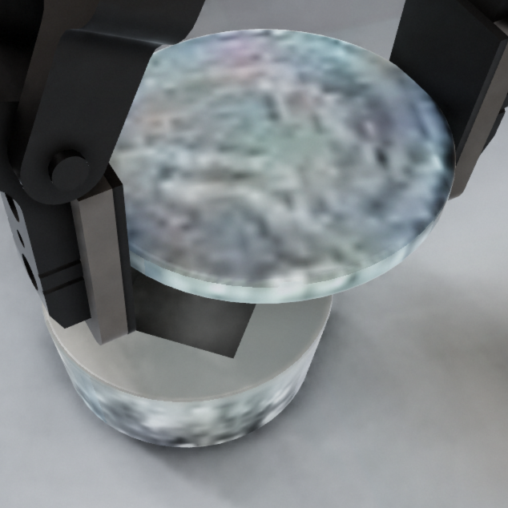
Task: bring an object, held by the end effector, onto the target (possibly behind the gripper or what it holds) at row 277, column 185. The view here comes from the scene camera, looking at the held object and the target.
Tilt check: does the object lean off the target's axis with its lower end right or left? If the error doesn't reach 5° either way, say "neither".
neither
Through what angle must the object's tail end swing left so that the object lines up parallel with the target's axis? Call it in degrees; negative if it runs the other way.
0
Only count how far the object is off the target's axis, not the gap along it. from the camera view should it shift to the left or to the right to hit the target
to the left
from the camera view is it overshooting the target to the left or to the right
to the right
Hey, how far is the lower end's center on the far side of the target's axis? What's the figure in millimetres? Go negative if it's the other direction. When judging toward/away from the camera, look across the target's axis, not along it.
2
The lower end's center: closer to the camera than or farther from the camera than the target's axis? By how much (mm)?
2 mm farther
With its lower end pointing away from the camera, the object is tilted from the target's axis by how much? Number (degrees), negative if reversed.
-1
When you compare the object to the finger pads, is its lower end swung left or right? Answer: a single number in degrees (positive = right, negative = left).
0
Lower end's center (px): [258, 163]
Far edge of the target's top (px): [190, 172]
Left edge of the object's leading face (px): [76, 164]
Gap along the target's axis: 27 mm
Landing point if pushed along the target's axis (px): [250, 268]
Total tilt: 1°
